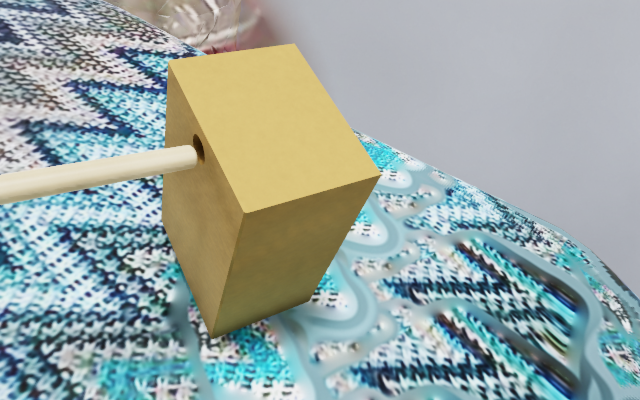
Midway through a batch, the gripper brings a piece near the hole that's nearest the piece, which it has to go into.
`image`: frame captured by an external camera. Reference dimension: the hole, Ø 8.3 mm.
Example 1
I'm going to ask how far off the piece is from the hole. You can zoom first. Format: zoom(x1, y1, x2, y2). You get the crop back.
zoom(30, 80, 210, 260)
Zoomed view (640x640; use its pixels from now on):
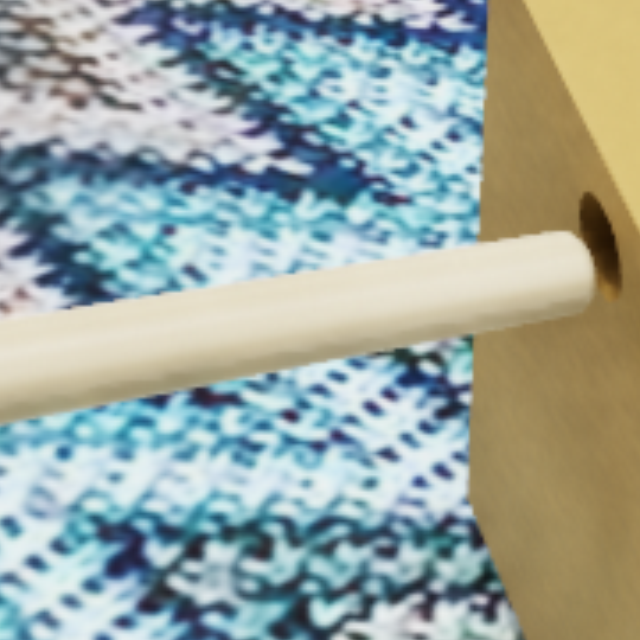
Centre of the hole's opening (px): [600, 248]
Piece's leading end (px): [585, 269]
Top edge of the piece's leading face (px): [577, 228]
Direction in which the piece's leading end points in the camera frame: [0.84, -0.21, 0.50]
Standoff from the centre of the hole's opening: 2.7 mm
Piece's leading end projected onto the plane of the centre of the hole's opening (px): [621, 261]
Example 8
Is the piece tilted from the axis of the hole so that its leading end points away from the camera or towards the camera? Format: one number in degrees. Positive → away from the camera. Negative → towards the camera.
2
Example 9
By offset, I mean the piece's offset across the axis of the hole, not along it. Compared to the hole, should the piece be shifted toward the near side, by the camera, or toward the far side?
Toward the far side, 4.3 mm.
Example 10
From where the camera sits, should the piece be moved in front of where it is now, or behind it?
behind
